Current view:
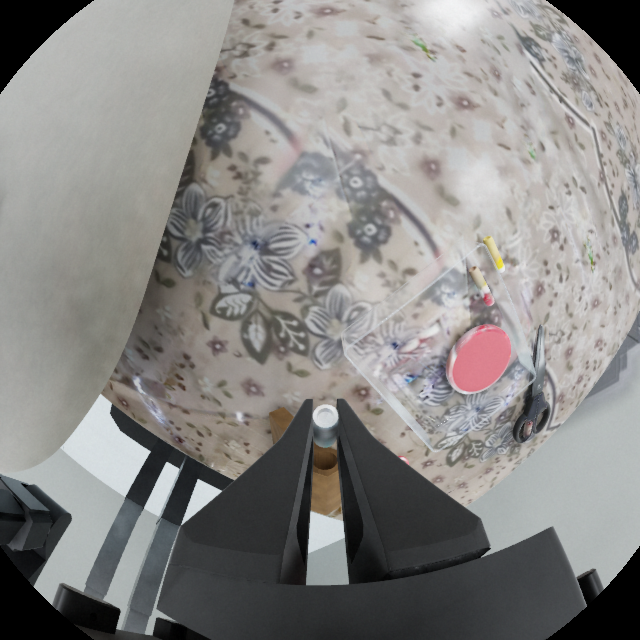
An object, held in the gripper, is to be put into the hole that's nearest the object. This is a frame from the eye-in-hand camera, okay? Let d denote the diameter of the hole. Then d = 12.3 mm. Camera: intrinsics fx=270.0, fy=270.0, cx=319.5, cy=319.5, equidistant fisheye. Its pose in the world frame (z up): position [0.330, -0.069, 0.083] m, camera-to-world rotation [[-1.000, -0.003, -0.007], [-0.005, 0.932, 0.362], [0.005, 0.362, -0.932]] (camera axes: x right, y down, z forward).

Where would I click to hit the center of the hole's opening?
(324, 460)
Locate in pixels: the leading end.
(324, 437)
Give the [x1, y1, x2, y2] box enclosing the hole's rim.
[312, 451, 337, 469]
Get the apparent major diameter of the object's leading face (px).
24 px
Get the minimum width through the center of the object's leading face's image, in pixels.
22 px
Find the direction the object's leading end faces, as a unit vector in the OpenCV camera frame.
[0.01, 0.66, 0.75]
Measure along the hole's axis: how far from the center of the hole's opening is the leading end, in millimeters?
16.8 mm
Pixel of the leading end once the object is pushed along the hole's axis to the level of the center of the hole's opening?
(324, 459)
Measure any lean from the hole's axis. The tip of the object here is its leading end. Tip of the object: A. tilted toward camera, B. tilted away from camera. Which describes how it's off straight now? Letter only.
B
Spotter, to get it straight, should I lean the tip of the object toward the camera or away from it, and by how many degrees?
Toward the camera, 28°
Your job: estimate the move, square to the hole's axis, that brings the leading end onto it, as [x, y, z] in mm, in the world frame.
[-0.3, 0.0, 0.3]
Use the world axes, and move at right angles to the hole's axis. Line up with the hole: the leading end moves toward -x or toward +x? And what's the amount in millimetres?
-x, 0.3 mm
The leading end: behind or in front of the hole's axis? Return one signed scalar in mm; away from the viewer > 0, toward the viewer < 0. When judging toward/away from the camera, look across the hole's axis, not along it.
0.3
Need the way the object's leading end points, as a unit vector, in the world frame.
[-0.01, 0.89, -0.46]
